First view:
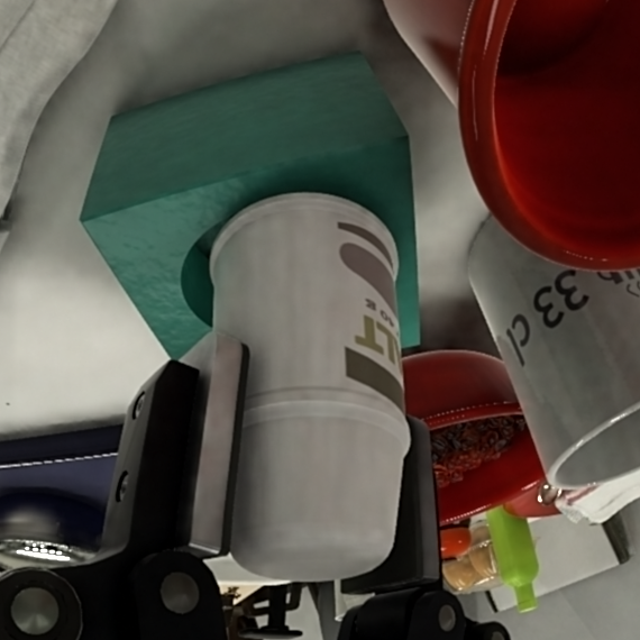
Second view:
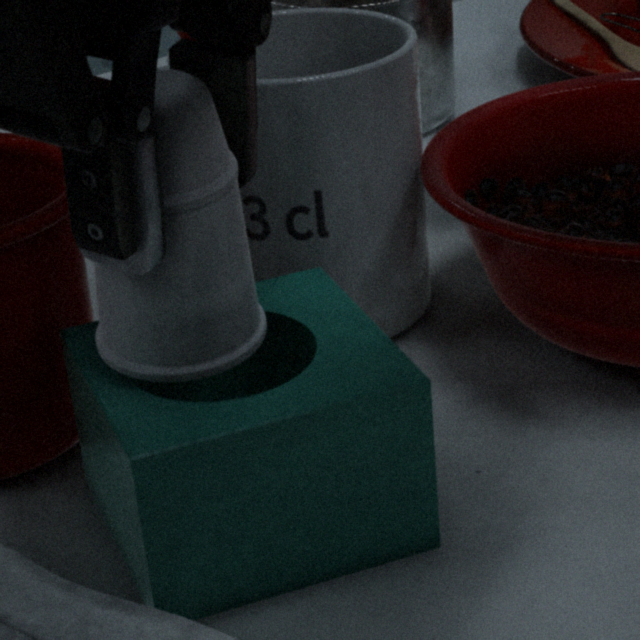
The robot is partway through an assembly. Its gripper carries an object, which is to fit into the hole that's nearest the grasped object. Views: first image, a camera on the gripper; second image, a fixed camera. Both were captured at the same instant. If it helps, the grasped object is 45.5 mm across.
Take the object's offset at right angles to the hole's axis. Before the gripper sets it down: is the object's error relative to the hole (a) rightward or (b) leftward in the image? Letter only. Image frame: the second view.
b
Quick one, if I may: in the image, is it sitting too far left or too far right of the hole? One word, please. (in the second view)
left
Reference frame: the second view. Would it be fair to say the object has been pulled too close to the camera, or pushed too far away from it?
pushed
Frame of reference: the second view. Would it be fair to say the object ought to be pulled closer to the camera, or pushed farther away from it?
pulled
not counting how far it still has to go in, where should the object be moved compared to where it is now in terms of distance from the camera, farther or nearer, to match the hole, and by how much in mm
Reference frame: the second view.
nearer, 5.6 mm
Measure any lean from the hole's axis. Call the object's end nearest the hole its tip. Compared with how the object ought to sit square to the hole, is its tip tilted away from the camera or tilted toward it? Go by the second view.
Away from the camera
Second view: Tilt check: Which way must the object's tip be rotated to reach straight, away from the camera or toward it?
The tip must be rotated 5.7° toward the camera.
